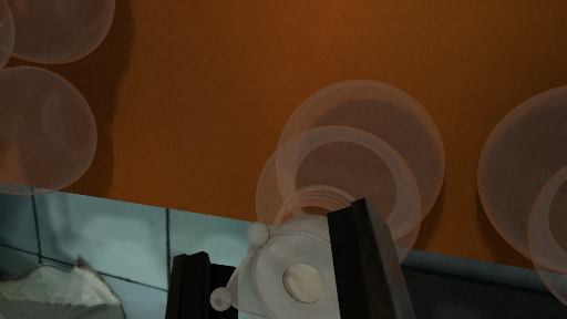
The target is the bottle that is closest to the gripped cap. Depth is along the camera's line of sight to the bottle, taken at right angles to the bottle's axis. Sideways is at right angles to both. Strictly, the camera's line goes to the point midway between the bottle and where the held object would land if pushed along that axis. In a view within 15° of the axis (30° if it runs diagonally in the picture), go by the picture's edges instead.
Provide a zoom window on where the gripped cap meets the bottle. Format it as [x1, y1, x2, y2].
[240, 119, 440, 319]
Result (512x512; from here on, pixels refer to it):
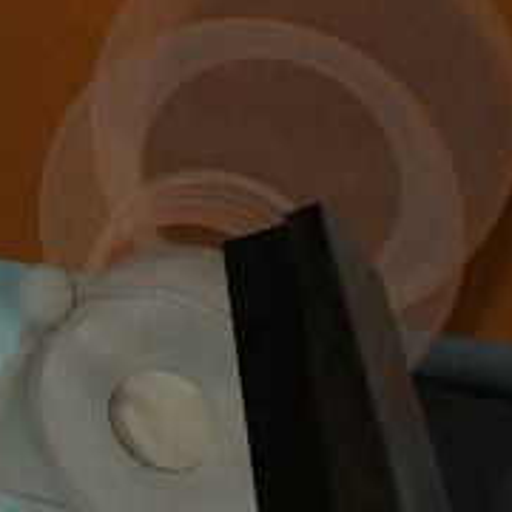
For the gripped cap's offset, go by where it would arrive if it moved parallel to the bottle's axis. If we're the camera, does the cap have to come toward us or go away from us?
toward us
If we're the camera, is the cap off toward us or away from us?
away from us
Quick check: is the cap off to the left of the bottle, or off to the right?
It's off to the right.
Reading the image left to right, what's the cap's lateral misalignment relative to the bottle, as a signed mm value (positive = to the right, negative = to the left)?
+2.9 mm
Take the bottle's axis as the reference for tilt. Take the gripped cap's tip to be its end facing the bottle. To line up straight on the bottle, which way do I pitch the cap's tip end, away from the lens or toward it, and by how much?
Toward the lens, 3°
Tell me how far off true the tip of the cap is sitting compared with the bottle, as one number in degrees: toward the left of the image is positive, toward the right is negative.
-4°
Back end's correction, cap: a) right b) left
a
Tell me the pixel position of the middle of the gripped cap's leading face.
(193, 372)
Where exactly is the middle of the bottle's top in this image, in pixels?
(193, 326)
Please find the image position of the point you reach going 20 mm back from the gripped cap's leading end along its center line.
(149, 440)
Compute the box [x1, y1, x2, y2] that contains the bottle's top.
[79, 213, 315, 433]
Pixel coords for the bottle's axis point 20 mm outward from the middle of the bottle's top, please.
(157, 396)
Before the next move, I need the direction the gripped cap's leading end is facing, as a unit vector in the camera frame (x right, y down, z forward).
[0.34, -0.20, 0.92]
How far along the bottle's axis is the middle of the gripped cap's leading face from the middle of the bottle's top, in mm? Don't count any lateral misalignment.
8.1 mm
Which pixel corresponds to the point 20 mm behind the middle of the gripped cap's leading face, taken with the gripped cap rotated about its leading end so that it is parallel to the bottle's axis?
(155, 452)
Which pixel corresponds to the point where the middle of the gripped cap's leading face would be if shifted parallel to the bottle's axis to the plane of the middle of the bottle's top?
(206, 345)
